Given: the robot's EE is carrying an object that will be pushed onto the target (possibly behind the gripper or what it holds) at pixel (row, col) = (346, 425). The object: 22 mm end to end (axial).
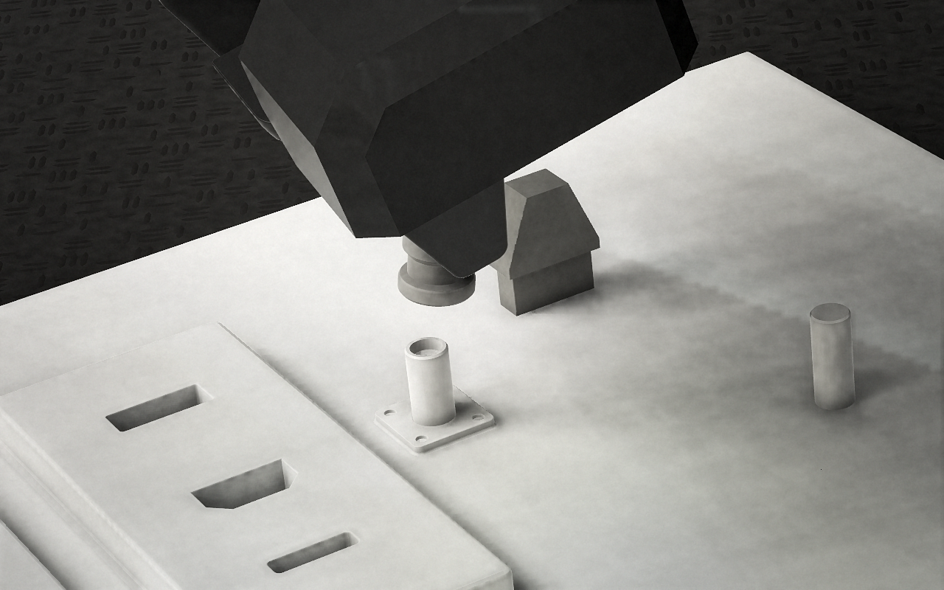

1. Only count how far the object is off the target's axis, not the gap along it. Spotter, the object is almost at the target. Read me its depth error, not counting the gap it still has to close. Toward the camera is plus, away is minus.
-1.1 mm
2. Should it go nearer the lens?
Yes
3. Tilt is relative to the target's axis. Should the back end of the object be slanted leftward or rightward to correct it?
It should be slanted leftward.
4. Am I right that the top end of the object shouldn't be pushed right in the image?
Yes
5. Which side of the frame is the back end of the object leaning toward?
Right
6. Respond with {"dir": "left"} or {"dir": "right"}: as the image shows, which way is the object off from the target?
{"dir": "right"}
